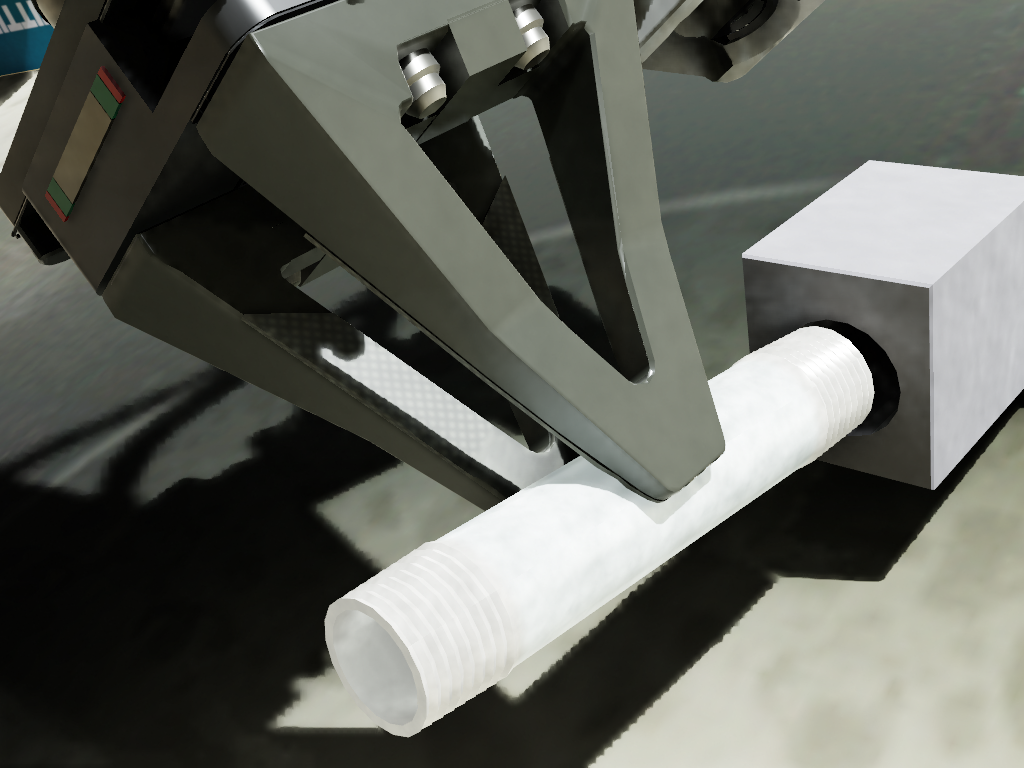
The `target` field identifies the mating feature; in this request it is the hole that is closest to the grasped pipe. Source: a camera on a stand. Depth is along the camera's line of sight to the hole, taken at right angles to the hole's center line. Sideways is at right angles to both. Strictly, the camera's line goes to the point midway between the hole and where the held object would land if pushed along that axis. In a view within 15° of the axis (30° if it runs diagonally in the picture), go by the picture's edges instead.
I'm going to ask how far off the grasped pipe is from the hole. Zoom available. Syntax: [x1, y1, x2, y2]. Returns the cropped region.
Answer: [484, 160, 1024, 700]
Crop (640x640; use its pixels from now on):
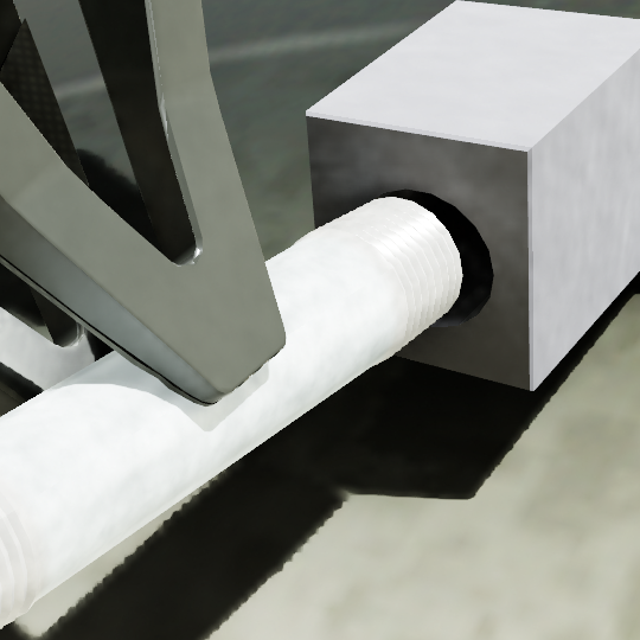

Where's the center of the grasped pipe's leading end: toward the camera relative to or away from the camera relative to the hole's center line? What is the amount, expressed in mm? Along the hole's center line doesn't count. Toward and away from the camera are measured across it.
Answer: away, 0.2 mm

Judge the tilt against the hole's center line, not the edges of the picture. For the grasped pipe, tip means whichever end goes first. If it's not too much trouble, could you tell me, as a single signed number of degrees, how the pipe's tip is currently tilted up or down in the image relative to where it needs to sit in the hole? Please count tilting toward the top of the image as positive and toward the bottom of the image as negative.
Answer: -6°

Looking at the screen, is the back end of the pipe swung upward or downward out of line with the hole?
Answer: upward

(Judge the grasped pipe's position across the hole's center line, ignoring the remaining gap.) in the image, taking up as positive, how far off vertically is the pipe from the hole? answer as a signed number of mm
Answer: +1.7 mm

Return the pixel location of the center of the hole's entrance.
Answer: x=421, y=259

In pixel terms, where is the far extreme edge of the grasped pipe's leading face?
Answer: x=365, y=294

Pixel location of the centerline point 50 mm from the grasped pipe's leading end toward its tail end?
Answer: x=175, y=406

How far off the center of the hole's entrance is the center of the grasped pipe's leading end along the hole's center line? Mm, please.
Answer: 2.8 mm

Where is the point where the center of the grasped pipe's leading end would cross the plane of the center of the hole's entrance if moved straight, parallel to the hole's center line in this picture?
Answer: x=412, y=251

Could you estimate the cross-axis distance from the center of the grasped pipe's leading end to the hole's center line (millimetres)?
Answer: 1.7 mm
